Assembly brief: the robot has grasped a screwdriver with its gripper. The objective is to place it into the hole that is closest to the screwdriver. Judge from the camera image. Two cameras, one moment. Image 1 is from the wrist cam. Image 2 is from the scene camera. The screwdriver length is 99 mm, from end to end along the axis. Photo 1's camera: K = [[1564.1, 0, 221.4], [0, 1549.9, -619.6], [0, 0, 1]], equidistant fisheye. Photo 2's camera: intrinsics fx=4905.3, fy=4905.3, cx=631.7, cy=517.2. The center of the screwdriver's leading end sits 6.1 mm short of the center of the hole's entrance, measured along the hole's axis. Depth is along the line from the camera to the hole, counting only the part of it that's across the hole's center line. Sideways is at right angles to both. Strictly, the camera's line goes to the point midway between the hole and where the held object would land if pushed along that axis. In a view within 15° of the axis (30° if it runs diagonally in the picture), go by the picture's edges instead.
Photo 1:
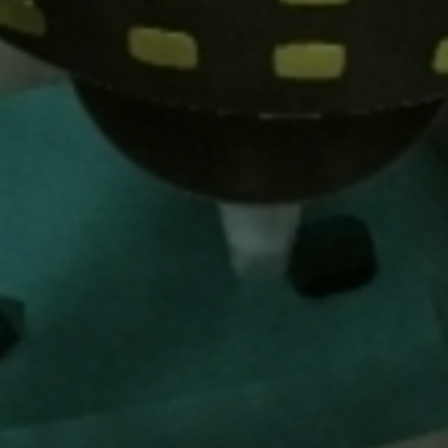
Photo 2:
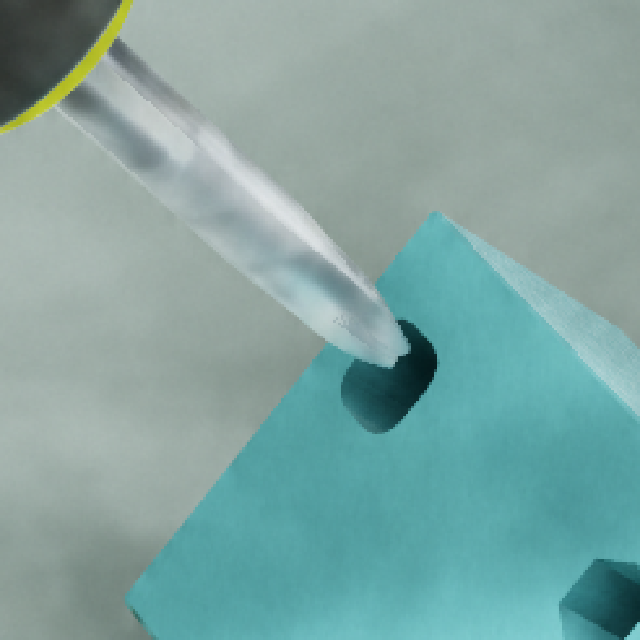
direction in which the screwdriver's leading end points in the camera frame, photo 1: [0.01, 0.80, 0.60]
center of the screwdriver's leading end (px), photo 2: (395, 352)
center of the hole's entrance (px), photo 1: (329, 255)
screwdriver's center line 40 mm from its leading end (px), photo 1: (261, 40)
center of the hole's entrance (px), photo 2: (389, 376)
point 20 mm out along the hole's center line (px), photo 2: (201, 263)
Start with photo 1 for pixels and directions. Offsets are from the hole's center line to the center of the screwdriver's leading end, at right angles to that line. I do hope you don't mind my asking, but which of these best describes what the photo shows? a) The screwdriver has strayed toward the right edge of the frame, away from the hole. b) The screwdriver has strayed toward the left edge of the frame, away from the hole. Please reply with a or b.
b
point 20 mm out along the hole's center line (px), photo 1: (291, 143)
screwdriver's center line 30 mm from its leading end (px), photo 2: (112, 93)
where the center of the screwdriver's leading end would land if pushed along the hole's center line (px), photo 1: (271, 298)
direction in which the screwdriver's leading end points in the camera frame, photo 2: [0.58, 0.54, 0.61]
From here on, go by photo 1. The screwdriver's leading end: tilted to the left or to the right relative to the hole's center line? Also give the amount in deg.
left, 8°
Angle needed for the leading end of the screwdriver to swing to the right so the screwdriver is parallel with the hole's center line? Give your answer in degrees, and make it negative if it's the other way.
8
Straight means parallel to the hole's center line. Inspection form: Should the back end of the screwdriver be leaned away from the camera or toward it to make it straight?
The back end should be leaned 9° away from the camera.
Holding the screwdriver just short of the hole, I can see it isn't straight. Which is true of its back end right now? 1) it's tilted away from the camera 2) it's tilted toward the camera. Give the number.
2
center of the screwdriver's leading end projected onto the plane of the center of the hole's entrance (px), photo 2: (451, 386)
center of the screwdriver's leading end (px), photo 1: (258, 268)
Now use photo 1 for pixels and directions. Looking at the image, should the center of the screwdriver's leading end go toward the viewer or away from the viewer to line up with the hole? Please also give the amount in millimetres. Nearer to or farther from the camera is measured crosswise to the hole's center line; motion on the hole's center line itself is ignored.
away, 2 mm
